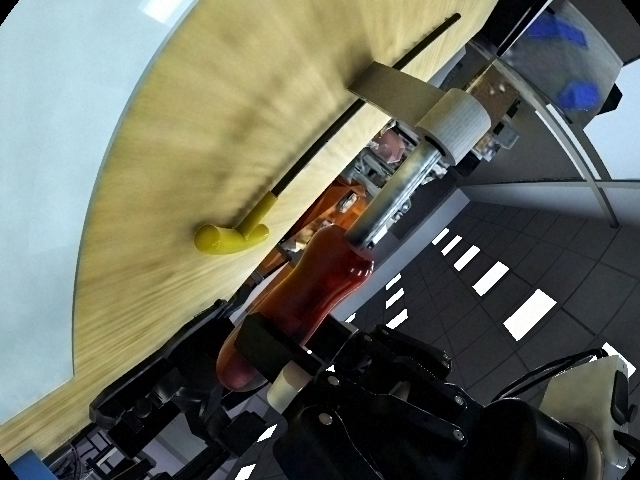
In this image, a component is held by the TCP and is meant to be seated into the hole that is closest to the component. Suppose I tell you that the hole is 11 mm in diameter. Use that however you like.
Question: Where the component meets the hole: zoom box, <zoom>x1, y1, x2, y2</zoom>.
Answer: <zoom>360, 120, 460, 220</zoom>
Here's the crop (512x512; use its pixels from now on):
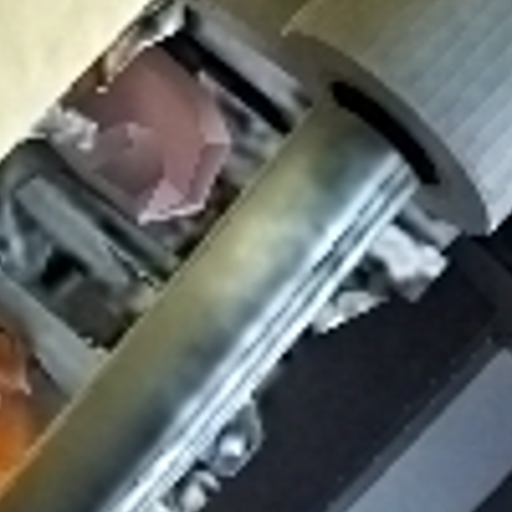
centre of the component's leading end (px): (368,142)
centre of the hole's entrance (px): (384,133)
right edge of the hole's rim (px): (437,186)
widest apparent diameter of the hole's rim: 149 px
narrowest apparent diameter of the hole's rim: 35 px
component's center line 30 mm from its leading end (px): (125,434)
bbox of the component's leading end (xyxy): [317, 97, 420, 186]
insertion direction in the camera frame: [0.66, -0.69, -0.30]
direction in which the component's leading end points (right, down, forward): [0.61, -0.74, -0.30]

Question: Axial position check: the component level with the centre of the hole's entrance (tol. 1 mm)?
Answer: yes
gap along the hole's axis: 1 mm
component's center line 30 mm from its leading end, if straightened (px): (106,417)
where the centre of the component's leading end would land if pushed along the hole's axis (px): (374,136)

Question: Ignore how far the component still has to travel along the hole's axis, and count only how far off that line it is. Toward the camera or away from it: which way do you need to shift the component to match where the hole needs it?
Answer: Toward

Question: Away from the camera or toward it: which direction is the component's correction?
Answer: Toward the camera.

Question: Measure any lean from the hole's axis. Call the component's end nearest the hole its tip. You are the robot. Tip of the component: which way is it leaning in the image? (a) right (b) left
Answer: b
